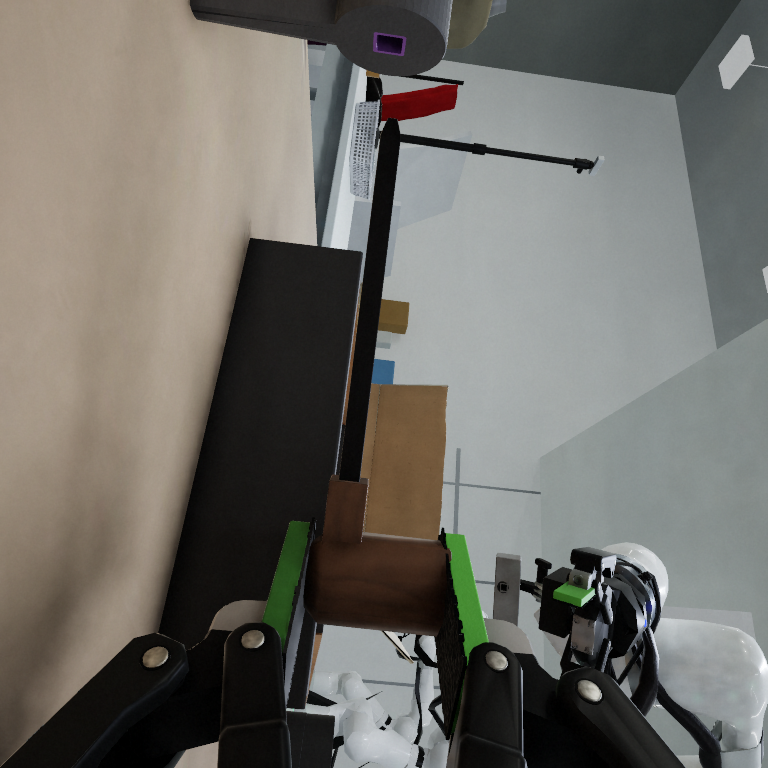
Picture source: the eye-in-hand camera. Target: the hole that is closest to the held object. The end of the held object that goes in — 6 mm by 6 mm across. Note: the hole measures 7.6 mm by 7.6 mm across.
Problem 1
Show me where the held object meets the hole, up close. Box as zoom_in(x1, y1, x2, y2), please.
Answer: zoom_in(250, 0, 500, 250)
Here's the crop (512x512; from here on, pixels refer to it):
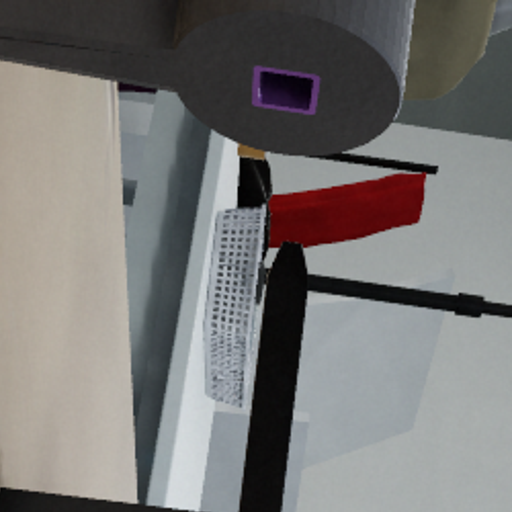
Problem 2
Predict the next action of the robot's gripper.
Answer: Tilt the held object's rear end 4° away from the viewer, pivoting on its leading end. Move the held object 3.6 mm to the left and 1.7 mm away from the viewer. Then slide it straight in.
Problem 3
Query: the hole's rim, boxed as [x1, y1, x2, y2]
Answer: [258, 70, 313, 110]
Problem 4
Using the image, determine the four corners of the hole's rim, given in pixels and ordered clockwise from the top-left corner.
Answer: (260, 70), (313, 78), (309, 110), (258, 102)
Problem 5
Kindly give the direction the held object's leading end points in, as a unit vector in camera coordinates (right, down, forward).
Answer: [0.12, -0.99, 0.02]
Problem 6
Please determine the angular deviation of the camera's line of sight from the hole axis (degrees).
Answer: 59°
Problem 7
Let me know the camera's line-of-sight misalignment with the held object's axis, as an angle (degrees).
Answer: 62°
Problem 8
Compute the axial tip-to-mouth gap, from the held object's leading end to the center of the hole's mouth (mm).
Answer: 22.2 mm
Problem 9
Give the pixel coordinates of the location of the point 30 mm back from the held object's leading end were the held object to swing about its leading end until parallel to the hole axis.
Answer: (267, 456)
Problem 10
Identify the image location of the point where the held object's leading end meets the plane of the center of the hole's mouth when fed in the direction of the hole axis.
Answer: (311, 87)
